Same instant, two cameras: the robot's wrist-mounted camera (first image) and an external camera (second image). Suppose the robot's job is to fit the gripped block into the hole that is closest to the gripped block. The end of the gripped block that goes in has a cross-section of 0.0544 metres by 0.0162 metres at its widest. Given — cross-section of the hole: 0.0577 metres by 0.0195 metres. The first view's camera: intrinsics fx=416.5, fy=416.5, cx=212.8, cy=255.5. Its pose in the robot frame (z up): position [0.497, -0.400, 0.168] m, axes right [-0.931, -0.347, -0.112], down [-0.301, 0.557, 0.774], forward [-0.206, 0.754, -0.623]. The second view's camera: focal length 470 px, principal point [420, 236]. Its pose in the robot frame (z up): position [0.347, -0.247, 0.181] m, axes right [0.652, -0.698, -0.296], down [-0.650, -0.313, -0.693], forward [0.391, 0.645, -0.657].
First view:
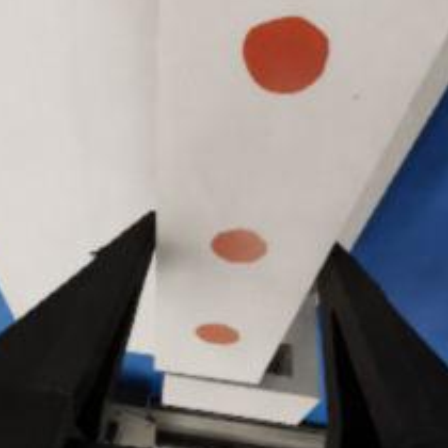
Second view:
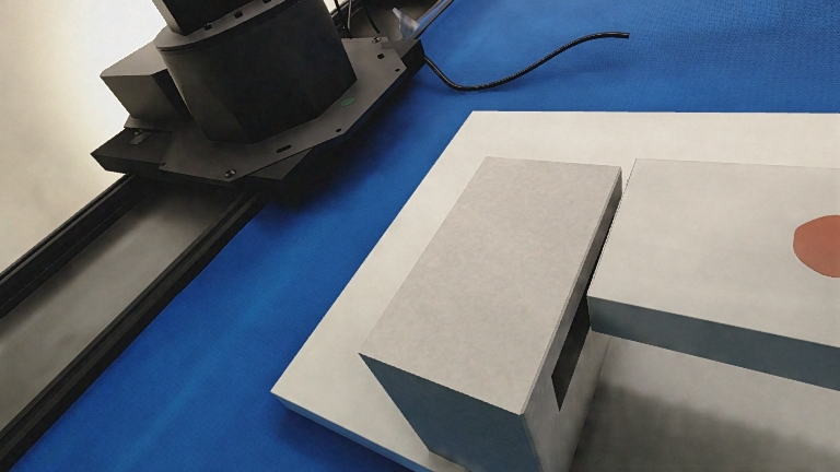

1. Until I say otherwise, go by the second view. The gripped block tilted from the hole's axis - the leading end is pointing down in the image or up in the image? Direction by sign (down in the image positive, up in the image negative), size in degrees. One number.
+0.9
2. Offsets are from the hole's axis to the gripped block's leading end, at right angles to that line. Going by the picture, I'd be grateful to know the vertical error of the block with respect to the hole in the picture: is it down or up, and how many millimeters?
Up, 21 mm
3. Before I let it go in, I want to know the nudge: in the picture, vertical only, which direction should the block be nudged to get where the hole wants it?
Down
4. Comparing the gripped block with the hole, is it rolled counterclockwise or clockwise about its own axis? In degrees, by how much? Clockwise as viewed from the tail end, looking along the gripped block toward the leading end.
Counterclockwise, 0.9 degrees
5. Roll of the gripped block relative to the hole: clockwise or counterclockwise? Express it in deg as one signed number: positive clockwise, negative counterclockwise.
-0.9
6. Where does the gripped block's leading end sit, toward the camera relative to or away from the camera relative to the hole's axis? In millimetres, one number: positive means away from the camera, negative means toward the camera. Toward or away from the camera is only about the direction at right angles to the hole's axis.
+3
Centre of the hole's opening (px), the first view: [241, 352]
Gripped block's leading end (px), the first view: [207, 362]
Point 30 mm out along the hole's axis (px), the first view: [252, 326]
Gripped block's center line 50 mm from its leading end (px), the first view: [219, 316]
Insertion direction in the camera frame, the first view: [-0.13, 0.61, 0.78]
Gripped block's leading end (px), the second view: [614, 238]
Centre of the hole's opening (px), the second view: [588, 306]
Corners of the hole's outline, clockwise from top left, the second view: [613, 214], [615, 256], [559, 412], [551, 376]
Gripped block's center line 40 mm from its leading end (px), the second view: [786, 262]
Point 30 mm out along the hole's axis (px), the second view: [709, 335]
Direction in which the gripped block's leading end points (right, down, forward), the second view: [-0.83, -0.14, 0.54]
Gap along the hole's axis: 3 mm
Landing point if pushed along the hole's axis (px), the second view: [604, 236]
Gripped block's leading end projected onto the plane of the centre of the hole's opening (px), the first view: [207, 364]
